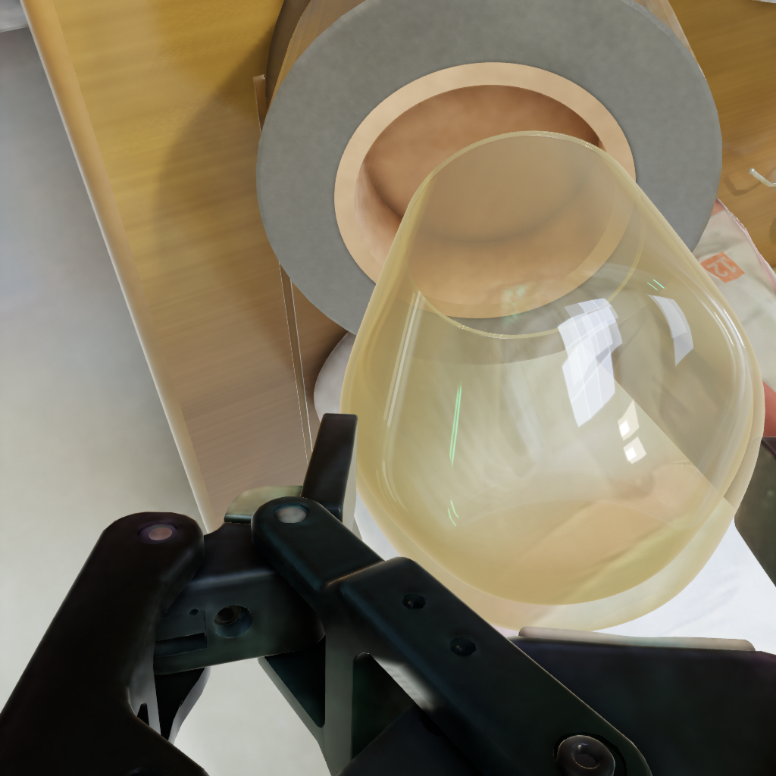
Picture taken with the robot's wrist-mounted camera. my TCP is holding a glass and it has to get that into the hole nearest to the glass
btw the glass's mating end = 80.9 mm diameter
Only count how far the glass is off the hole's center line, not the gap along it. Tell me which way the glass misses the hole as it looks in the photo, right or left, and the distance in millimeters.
Right, 10.8 millimeters
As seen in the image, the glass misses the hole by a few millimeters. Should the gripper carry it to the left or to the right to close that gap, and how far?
To the left, 10.8 mm
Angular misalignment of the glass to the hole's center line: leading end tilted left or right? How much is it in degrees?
Left, 1°
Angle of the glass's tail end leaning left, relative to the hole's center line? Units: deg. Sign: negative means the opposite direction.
-1
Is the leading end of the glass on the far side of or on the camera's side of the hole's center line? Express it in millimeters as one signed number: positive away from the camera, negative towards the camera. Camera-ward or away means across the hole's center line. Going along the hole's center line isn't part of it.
-11.2
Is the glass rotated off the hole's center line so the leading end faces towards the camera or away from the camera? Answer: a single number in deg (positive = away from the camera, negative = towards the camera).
4
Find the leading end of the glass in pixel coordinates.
(520, 244)
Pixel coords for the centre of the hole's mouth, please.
(482, 208)
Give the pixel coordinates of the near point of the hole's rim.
(470, 86)
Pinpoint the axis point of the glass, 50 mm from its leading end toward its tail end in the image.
(535, 359)
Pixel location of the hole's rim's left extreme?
(356, 221)
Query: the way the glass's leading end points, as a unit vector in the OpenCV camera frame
[0.05, -0.69, 0.73]
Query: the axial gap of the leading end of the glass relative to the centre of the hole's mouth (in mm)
36.0 mm
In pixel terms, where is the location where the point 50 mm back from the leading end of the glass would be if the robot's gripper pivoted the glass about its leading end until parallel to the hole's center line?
(533, 370)
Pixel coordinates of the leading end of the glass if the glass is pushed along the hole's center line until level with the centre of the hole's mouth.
(513, 174)
